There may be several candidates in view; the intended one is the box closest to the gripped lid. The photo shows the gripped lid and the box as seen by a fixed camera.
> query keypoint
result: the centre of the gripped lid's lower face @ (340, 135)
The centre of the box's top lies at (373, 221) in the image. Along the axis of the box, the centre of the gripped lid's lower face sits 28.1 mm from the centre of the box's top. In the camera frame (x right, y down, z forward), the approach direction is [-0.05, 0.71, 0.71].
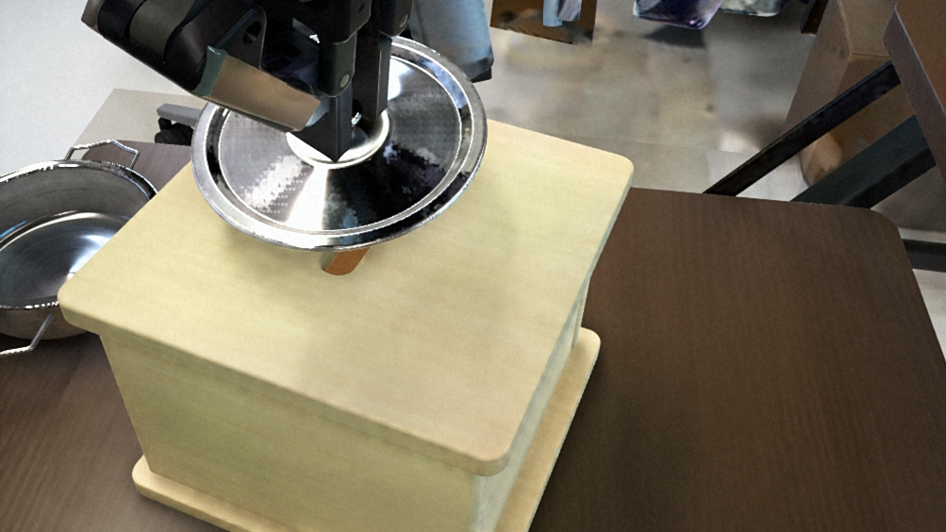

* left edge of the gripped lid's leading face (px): (192, 150)
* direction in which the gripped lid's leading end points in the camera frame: [0.02, 0.57, 0.82]
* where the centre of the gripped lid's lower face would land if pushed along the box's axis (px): (345, 199)
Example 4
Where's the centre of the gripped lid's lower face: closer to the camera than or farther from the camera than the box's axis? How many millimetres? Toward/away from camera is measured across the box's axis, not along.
farther, 12.2 mm
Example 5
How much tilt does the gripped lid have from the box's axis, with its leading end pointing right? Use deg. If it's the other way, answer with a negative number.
5
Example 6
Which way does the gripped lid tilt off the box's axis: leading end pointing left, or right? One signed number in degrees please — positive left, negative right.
-5
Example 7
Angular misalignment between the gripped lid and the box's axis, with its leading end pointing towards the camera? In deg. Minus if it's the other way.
-9
